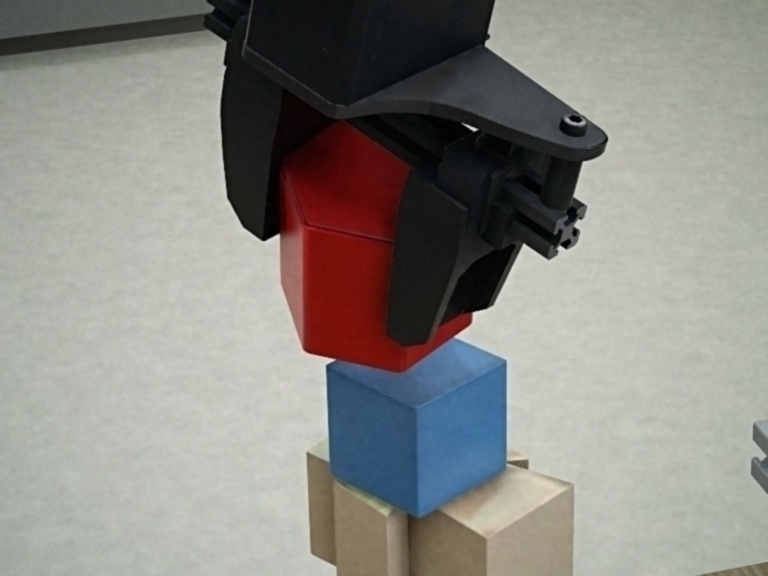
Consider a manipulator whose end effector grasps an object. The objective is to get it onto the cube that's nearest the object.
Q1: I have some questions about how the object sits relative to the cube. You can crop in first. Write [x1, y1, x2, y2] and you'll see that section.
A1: [160, 110, 580, 530]
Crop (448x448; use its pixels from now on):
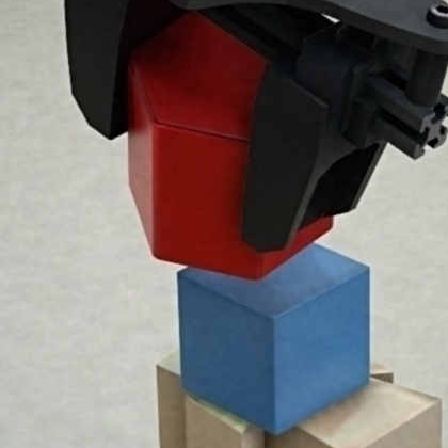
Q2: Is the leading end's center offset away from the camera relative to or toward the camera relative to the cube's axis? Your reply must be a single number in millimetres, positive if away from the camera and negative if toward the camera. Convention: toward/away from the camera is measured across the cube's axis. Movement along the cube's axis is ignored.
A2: -2
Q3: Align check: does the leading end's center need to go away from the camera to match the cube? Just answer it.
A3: yes
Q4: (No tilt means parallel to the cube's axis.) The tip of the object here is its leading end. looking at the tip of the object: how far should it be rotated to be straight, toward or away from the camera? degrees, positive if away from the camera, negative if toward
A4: -19.5°
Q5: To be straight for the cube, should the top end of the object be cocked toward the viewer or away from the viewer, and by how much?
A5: Away from the viewer, 19.5°
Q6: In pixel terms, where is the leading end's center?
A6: [230, 205]
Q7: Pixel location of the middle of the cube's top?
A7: [273, 268]
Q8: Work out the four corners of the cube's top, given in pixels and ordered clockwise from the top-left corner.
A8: [174, 271], [273, 222], [372, 265], [273, 317]
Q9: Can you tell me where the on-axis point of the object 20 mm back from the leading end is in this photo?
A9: [231, 139]
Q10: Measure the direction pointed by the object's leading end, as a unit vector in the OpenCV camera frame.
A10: [-0.02, 0.69, 0.72]
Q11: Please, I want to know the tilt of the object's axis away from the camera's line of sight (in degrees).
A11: 43.5
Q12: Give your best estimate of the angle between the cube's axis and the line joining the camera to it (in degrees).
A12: 61.5
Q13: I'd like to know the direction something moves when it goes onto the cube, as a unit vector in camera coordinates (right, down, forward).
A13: [0.03, 0.89, 0.45]
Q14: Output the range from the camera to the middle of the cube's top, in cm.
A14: 55.8 cm
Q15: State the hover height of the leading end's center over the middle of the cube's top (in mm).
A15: 17
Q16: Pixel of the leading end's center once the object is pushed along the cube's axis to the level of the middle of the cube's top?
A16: [232, 274]
